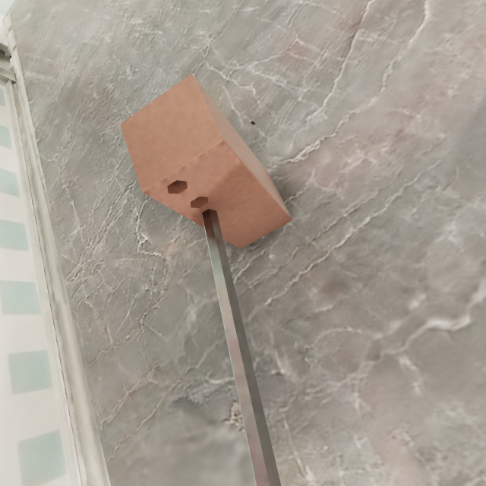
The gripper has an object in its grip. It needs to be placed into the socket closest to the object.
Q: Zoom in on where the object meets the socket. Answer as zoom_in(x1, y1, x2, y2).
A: zoom_in(150, 180, 270, 300)
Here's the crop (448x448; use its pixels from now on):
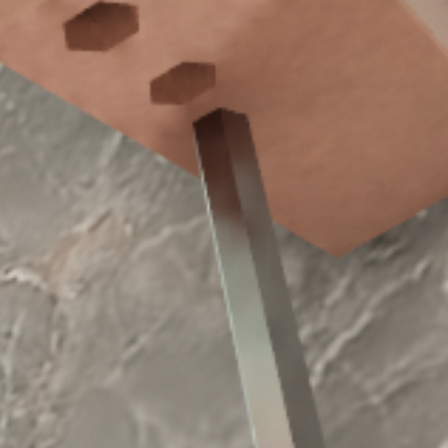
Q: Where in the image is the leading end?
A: (220, 129)
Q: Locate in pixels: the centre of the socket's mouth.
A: (183, 83)
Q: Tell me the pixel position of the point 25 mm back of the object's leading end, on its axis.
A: (275, 379)
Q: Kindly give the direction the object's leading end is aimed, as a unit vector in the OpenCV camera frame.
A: [-0.21, -0.76, 0.61]
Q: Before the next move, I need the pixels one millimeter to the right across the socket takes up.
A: 12.4
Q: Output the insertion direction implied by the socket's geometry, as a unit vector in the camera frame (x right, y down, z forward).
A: [-0.37, -0.85, 0.38]
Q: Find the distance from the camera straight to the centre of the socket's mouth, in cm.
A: 11.1 cm
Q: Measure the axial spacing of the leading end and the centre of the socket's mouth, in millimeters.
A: 3 mm
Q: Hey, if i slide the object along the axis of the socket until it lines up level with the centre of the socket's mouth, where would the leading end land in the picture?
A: (208, 99)
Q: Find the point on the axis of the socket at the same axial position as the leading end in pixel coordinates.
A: (195, 114)
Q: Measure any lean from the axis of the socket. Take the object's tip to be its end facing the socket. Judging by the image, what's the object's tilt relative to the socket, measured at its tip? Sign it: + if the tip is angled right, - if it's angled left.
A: 7°
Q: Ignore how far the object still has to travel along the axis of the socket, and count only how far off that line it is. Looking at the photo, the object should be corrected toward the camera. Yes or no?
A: Yes
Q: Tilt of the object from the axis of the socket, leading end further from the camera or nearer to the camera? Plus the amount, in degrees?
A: Further, 15°
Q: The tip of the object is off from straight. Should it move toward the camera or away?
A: toward
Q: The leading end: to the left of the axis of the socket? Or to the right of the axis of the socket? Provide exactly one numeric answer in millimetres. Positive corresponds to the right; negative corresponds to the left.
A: 1
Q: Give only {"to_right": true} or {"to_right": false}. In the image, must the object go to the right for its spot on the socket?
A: {"to_right": false}
